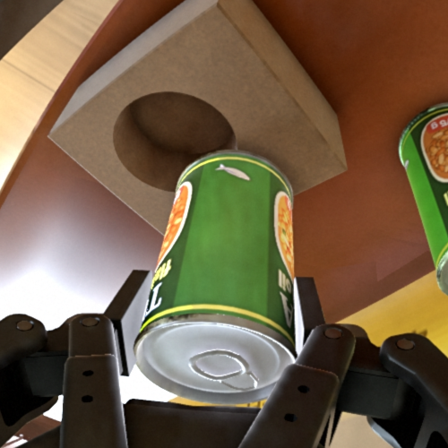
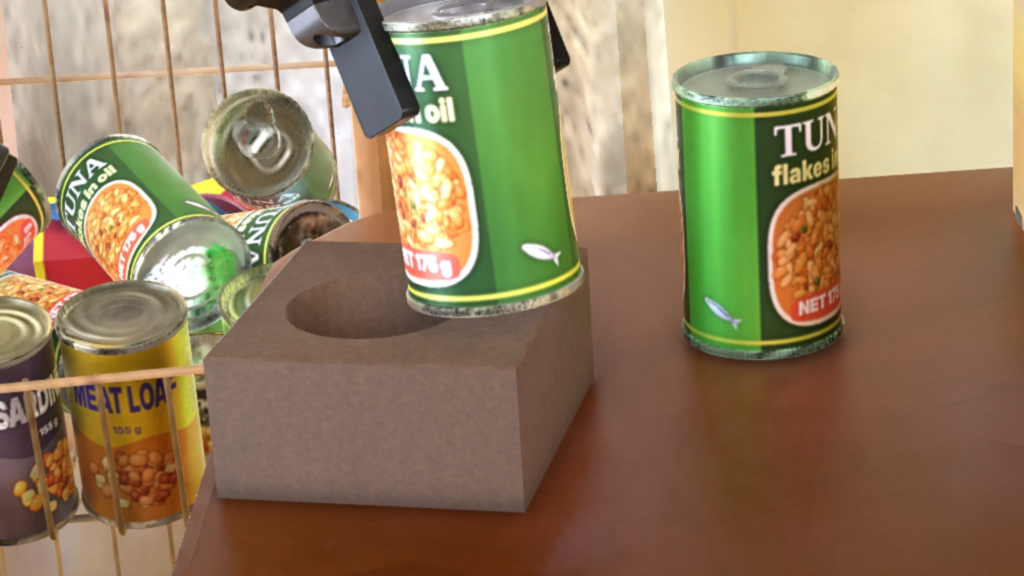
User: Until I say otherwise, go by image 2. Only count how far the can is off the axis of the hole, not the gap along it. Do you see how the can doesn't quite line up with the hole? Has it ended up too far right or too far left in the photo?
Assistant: It's ended up too far right.

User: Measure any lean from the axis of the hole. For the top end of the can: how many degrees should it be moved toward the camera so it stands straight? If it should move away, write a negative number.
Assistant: +4.3°

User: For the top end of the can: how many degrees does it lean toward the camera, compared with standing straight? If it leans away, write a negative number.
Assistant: -4.3°

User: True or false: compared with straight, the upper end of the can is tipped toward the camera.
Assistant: False

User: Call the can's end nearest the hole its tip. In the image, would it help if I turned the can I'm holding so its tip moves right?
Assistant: No

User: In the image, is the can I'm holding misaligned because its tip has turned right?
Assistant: Yes

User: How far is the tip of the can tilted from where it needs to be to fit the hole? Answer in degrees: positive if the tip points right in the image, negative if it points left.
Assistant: +3.9°

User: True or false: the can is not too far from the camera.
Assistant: True

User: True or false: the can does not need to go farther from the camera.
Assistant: False
